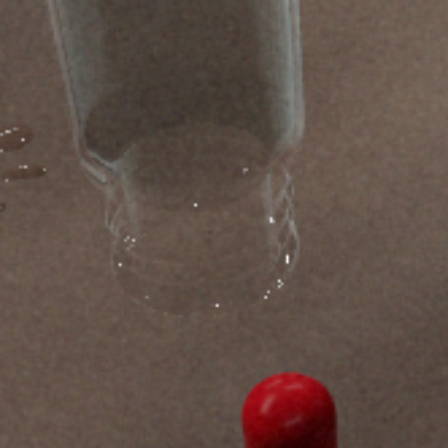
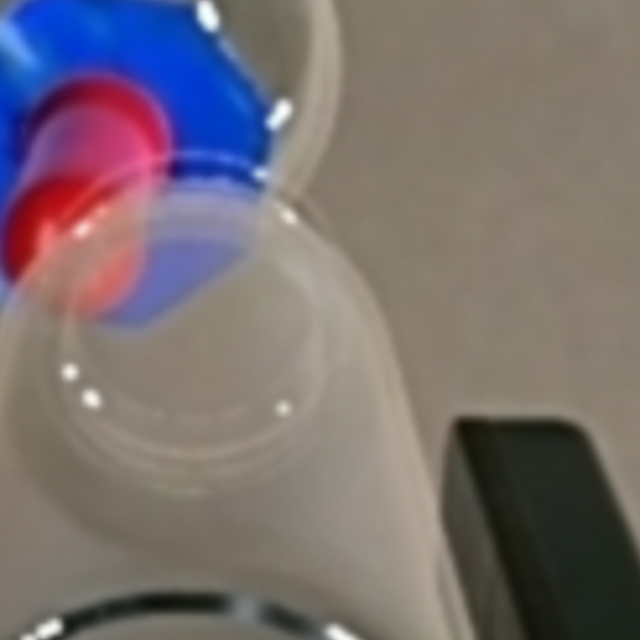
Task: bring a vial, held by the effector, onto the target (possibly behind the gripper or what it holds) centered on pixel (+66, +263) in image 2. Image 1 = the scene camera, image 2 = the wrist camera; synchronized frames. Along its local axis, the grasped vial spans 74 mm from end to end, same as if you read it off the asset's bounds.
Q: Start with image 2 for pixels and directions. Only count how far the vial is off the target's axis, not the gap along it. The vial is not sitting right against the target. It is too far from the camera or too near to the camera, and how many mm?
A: Too near to the camera, by 3.6 mm.
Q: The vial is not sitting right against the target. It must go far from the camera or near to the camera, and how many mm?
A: Far from the camera, by 3.6 mm.
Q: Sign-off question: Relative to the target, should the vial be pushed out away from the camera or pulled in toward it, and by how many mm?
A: Out away from the camera, 3.6 mm
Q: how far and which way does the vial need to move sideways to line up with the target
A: 10.4 mm left
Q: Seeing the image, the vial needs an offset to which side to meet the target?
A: The left
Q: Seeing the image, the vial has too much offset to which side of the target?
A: The right
